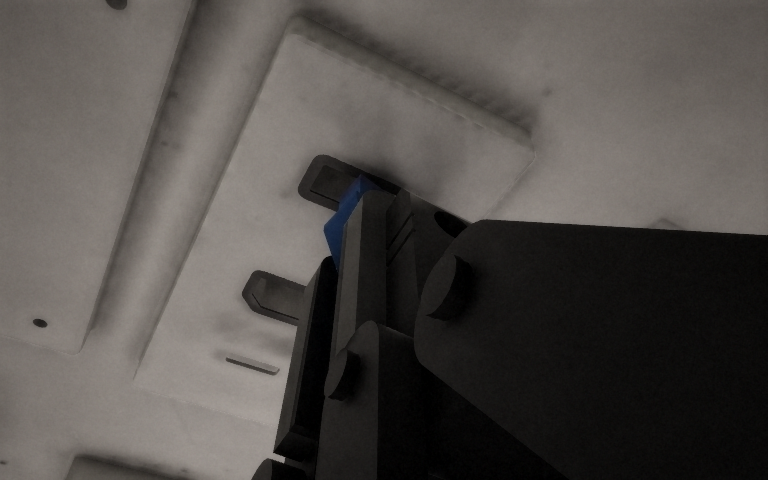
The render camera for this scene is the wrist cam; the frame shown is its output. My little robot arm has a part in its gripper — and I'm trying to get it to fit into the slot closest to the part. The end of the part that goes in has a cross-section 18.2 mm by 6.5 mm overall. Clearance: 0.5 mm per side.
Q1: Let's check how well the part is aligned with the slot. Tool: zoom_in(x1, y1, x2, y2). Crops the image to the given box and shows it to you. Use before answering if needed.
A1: zoom_in(270, 40, 560, 330)
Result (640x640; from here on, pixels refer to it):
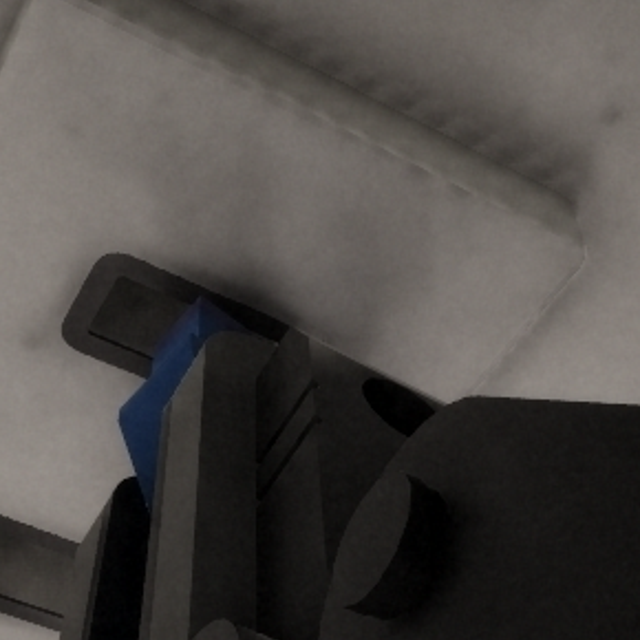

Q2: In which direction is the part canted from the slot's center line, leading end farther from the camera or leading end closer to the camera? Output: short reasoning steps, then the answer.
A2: Leading end at (257, 378)
10 mm back along its center line: (258, 441)
If it were straight, that would be at (256, 455)
The difference has a component of 13.9 px closer to the camera
At about 8.87 px/mm, that's 13.9 / 8.87 = 1.6 mm
Its back end leans asin(1.6 / 10) = 9° that way, so its leading end points farther from the camera
=> farther

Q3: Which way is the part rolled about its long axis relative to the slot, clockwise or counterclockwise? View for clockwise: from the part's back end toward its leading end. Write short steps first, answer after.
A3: Across its leading end, its midline runs from (177, 320) to (334, 432)
Matched to the slot, that would run from (165, 335) to (346, 418)
So it's rolled about 11° clockwise
=> clockwise

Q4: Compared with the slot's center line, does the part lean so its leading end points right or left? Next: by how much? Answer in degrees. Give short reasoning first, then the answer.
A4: Leading end at (257, 378)
10 mm back along its center line: (258, 441)
If it were straight, that would be at (256, 455)
The difference has a component of 1.1 px right
At about 12.13 px/mm, that's 1.1 / 12.13 = 0.1 mm
Its back end leans asin(0.1 / 10) = 1° that way, so its leading end points left
=> 1 degree left

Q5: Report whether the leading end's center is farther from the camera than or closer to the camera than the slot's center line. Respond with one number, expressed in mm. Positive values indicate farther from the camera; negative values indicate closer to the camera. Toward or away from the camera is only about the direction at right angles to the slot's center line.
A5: +0.3

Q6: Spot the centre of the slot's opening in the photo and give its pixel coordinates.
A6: (199, 345)

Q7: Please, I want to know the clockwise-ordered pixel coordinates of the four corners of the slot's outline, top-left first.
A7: (118, 273), (313, 357), (273, 411), (84, 333)

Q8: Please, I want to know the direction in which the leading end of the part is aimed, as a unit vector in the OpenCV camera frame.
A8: [0.00, -0.56, 0.83]

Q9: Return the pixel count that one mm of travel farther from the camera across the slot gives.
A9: 8.7

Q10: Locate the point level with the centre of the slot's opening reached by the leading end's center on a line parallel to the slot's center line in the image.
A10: (258, 350)
